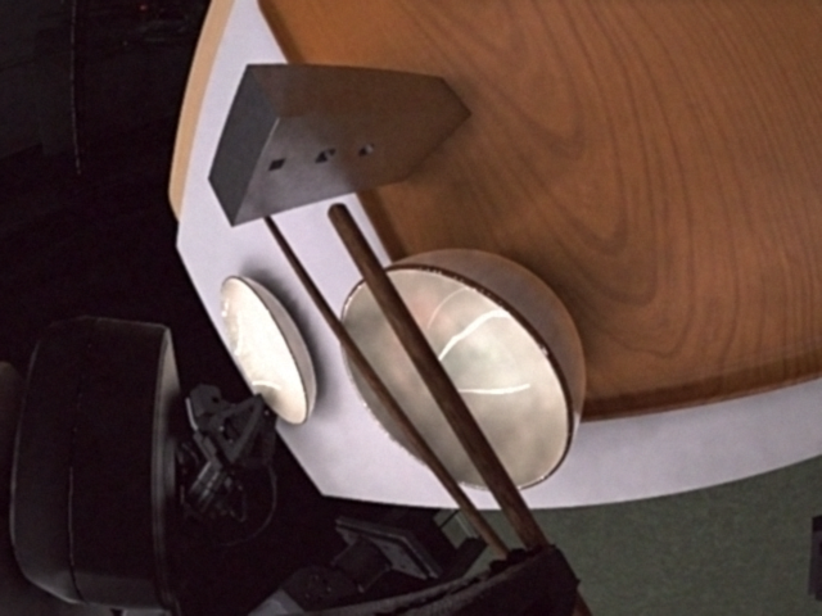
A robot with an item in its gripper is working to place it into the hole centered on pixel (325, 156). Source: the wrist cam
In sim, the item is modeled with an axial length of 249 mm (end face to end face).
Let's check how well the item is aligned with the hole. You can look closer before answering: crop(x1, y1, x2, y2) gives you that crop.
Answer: crop(220, 130, 400, 310)
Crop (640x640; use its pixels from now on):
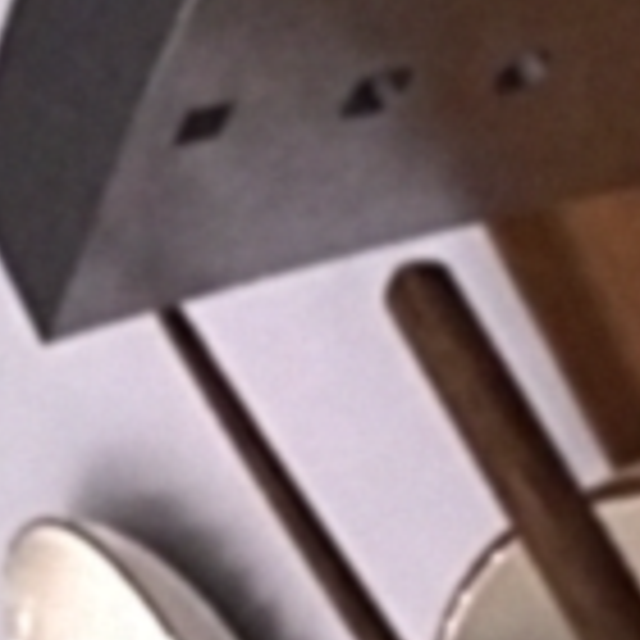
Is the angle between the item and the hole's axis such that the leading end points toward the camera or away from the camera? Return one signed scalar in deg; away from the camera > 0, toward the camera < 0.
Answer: 16
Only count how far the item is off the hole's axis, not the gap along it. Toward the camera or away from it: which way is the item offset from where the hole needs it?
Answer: Toward
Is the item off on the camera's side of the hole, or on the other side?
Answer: the camera's side
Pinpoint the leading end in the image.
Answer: (412, 279)
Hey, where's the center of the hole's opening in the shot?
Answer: (376, 93)
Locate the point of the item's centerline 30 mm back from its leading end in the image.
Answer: (560, 530)
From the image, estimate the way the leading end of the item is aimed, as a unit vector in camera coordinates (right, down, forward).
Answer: [-0.50, -0.82, 0.29]
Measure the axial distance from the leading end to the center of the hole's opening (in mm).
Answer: 22 mm
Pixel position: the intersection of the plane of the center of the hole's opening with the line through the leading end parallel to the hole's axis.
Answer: (305, 108)
